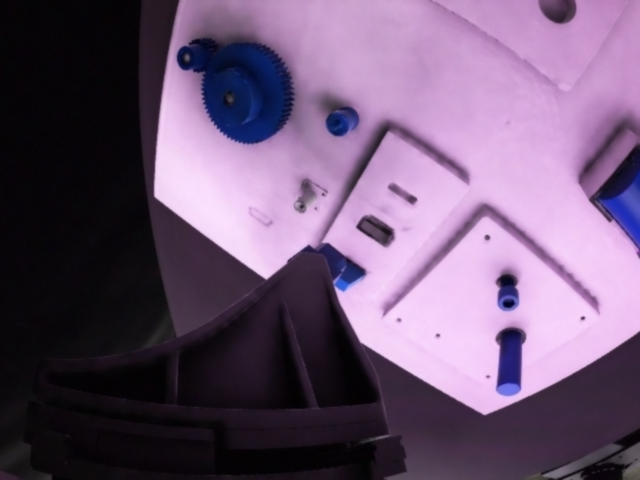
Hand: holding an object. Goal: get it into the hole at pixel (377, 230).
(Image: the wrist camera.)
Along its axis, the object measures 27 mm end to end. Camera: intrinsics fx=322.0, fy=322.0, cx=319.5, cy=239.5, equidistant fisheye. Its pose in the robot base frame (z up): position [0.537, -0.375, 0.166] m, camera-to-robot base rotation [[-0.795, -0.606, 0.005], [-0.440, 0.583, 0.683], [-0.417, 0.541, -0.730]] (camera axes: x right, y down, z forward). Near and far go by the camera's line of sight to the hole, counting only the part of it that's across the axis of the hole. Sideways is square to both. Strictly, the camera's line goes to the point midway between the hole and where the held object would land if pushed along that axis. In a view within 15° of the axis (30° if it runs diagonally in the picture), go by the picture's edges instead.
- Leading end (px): (333, 255)
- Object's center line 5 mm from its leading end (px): (328, 259)
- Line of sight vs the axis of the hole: 36°
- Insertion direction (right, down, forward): [0.42, -0.54, 0.73]
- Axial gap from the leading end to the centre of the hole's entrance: 33.0 mm
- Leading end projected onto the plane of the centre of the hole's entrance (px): (355, 222)
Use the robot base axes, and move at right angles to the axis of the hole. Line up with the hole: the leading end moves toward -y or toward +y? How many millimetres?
5.3 mm -y
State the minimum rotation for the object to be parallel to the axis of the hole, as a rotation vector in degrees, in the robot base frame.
[1, -11, 0]
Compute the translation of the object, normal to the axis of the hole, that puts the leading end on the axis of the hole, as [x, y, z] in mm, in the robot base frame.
[-12.5, -5.3, 0.0]
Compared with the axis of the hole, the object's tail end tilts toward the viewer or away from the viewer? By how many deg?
1° toward
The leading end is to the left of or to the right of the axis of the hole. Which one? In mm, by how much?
13.1 mm left
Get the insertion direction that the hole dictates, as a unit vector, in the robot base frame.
[0.00, 0.00, -1.00]
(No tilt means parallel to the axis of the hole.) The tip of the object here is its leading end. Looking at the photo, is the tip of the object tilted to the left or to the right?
To the right.
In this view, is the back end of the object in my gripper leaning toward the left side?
Yes
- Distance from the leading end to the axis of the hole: 13.6 mm
